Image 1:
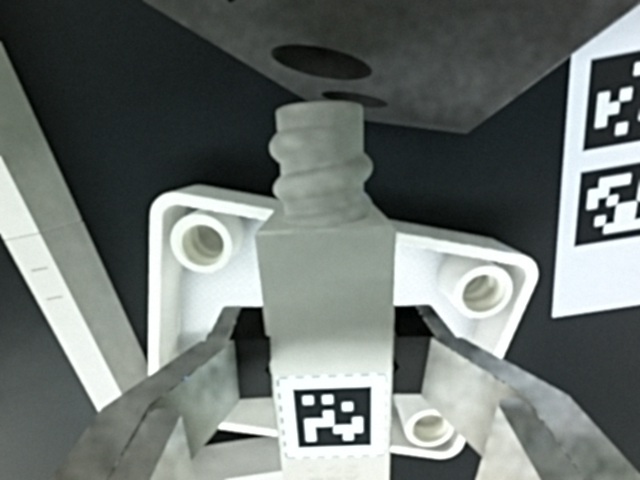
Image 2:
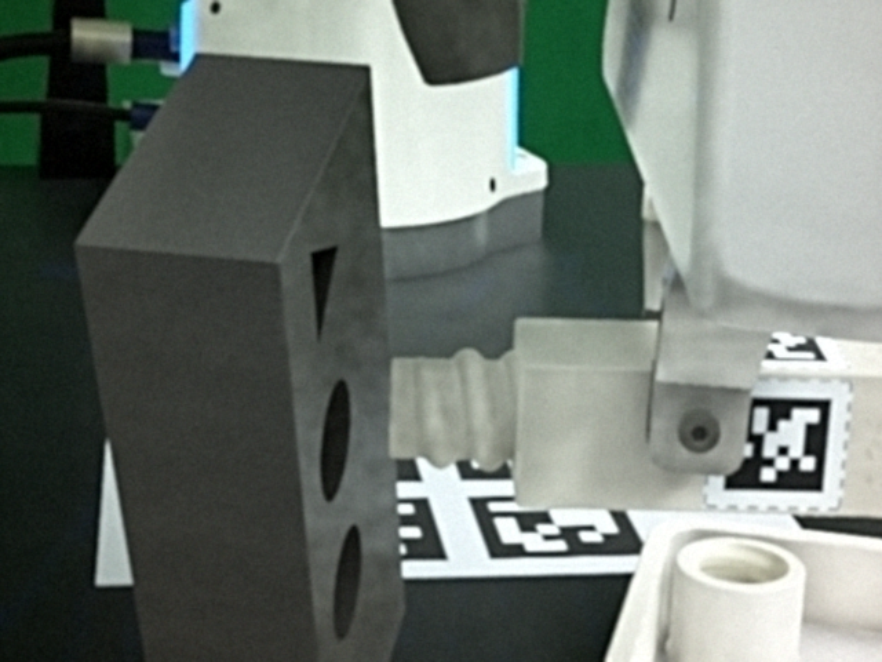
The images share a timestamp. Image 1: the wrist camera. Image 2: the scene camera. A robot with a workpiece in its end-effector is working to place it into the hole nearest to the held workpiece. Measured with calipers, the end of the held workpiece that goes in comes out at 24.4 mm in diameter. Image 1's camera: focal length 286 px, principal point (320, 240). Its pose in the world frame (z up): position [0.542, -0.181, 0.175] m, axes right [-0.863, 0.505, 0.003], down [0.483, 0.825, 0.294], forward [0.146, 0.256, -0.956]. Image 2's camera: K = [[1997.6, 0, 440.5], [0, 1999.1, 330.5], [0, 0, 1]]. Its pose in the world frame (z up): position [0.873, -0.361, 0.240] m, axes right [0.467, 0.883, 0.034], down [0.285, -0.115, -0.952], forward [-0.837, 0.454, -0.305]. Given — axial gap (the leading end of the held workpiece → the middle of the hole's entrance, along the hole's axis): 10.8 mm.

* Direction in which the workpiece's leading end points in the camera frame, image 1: [-0.05, -0.96, -0.29]
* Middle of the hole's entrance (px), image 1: (321, 64)
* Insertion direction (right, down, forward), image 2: [-0.98, -0.09, 0.18]
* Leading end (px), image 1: (319, 108)
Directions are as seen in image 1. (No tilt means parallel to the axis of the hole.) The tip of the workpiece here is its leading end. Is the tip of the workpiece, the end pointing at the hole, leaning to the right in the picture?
No
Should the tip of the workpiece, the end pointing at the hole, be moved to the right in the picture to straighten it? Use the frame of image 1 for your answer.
Yes
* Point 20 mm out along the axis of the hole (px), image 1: (309, 148)
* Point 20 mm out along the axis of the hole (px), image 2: (432, 450)
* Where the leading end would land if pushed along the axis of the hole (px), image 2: (337, 402)
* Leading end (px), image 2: (390, 407)
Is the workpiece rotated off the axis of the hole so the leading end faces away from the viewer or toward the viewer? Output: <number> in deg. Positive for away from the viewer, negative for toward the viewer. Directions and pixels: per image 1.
1
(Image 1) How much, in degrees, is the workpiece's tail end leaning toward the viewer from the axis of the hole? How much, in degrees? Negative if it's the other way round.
1
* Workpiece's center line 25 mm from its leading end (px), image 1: (324, 214)
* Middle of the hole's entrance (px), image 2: (335, 440)
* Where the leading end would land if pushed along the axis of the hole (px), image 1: (327, 55)
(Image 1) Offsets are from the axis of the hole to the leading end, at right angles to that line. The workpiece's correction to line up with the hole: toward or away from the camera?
Away
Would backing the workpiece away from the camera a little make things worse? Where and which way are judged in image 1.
No
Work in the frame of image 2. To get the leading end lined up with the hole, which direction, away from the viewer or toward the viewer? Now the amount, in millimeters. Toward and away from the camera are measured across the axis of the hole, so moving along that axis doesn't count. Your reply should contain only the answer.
1.7 mm away
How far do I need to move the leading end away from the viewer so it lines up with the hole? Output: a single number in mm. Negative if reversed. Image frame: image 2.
1.7
